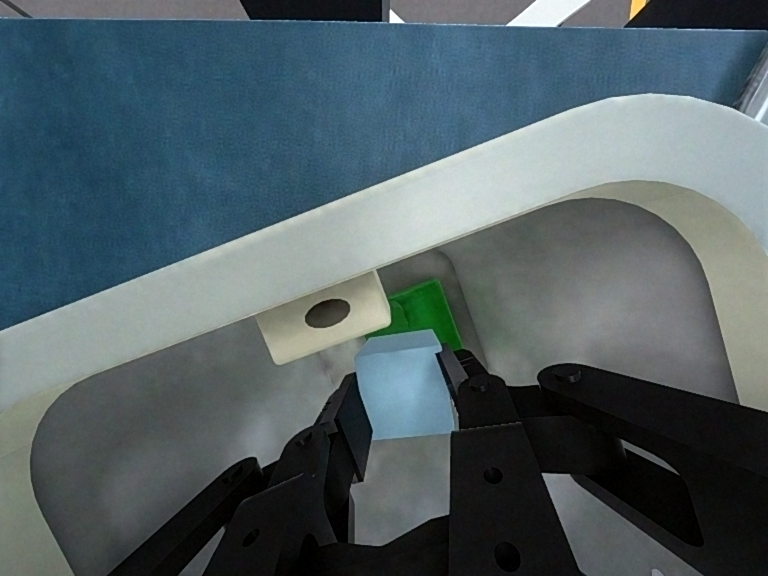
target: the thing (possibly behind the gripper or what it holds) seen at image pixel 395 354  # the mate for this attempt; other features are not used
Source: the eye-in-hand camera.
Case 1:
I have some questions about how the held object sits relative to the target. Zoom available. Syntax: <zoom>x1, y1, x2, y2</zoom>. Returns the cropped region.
<zoom>310, 240, 510, 440</zoom>
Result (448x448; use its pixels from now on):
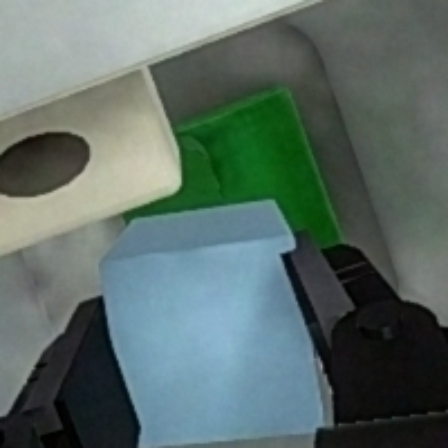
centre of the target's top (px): (191, 255)
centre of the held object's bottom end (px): (213, 278)
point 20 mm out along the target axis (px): (194, 285)
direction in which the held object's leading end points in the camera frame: [0.11, -0.01, 0.99]
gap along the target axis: 17.1 mm
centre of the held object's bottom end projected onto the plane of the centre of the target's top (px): (208, 253)
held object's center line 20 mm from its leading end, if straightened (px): (220, 316)
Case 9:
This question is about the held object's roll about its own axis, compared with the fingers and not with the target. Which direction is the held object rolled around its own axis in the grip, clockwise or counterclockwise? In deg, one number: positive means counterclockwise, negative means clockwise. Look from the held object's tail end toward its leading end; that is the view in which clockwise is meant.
-11
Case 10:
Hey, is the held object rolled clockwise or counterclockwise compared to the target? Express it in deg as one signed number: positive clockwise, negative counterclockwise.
11
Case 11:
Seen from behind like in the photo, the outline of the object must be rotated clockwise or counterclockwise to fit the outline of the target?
counterclockwise
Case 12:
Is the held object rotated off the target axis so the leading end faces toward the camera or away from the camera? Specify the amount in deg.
5° away
